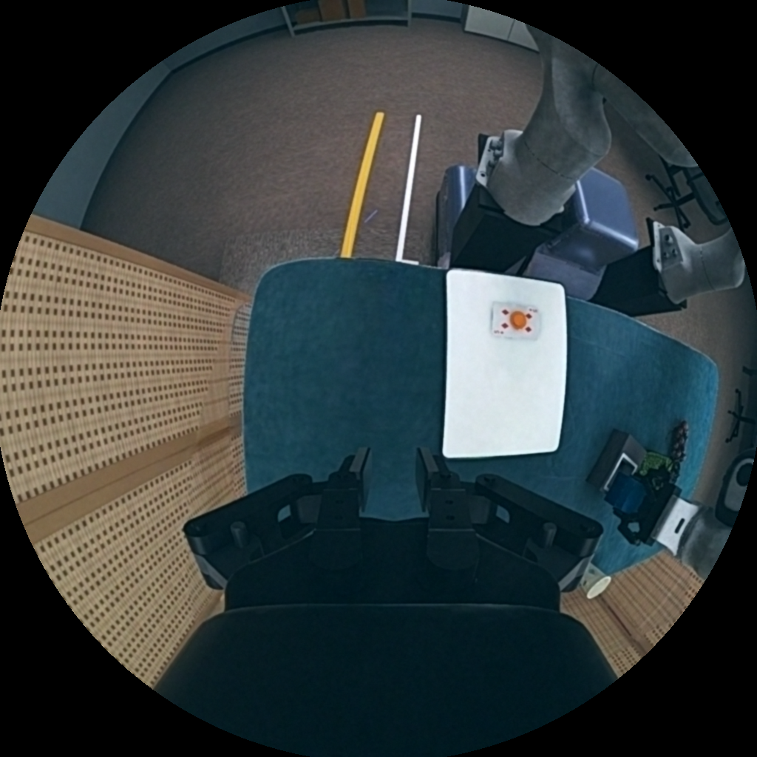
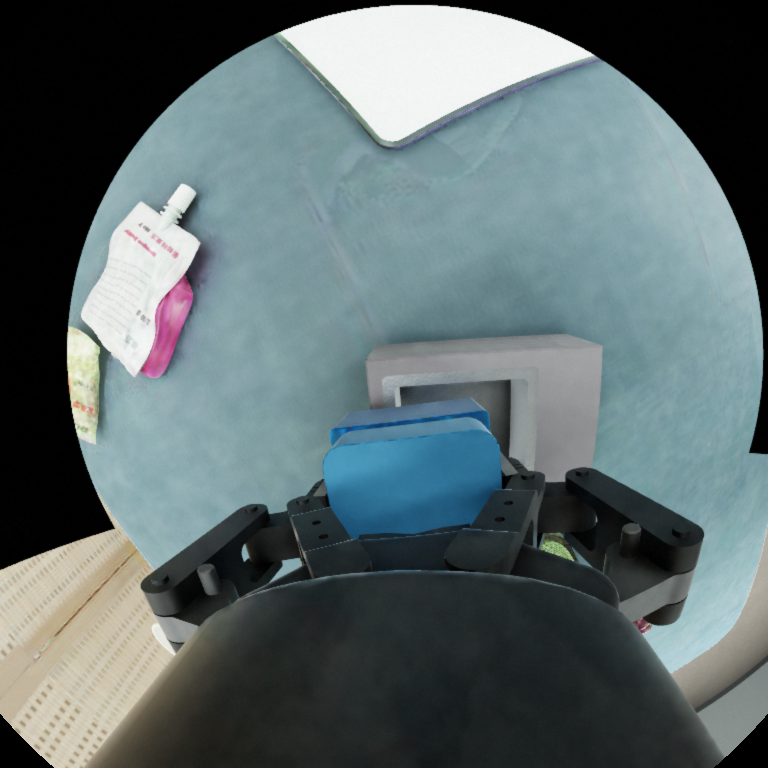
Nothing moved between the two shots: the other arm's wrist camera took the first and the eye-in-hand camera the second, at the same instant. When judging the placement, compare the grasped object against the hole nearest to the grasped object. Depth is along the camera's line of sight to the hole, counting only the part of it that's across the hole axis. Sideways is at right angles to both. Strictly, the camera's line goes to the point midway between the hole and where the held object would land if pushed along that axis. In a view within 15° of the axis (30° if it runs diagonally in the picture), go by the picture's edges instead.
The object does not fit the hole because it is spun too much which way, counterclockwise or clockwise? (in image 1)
counterclockwise
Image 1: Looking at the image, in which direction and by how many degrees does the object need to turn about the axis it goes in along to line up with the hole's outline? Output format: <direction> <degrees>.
clockwise 3
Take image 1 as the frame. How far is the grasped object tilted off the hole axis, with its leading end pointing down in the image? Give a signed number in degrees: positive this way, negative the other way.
2
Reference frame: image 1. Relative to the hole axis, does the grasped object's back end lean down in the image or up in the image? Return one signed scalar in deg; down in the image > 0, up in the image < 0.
-2
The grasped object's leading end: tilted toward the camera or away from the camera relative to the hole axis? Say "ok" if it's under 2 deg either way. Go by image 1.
Away
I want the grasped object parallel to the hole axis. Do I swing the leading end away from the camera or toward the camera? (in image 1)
Toward
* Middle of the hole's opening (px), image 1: (621, 476)
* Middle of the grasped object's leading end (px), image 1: (618, 489)
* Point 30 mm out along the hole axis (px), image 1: (631, 482)
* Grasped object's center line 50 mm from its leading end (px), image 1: (633, 498)
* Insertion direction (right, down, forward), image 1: [0.05, -0.08, 1.00]
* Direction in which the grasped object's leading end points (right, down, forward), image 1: [0.16, 0.02, 0.99]
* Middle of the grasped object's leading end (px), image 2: (417, 465)
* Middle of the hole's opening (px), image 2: (464, 445)
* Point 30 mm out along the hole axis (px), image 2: (471, 473)
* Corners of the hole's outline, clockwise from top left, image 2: (394, 387), (528, 378), (522, 494), (404, 502)
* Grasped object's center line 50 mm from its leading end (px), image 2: (417, 509)
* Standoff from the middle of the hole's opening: 7.8 mm
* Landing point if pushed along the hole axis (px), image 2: (417, 458)
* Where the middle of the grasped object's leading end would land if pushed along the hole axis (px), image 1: (616, 488)
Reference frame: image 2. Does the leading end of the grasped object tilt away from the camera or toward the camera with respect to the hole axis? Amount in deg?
Away, 8 deg
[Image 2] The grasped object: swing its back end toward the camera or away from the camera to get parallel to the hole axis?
Away
